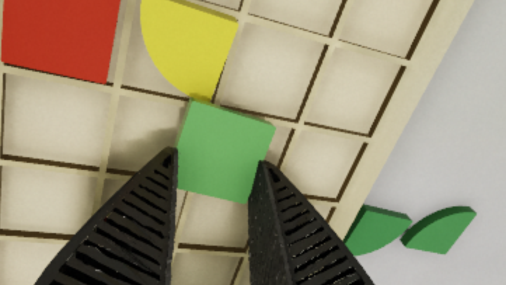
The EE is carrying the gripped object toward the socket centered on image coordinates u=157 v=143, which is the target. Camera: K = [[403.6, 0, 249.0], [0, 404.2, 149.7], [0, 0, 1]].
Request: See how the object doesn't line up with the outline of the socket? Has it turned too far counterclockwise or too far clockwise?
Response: clockwise
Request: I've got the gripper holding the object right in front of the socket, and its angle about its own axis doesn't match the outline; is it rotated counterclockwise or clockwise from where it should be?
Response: It's rotated 6° clockwise from where it should be.
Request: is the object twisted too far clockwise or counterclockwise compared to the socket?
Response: clockwise
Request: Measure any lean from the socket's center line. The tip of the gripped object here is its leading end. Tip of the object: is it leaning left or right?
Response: Left.
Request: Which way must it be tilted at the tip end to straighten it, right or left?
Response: right
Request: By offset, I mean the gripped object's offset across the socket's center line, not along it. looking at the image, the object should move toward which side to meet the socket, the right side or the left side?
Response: the left side
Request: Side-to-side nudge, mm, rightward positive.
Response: -18 mm
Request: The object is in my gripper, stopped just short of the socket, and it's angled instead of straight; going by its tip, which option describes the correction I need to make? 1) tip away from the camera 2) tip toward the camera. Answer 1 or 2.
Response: 2
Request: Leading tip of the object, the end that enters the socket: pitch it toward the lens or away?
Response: Toward the lens
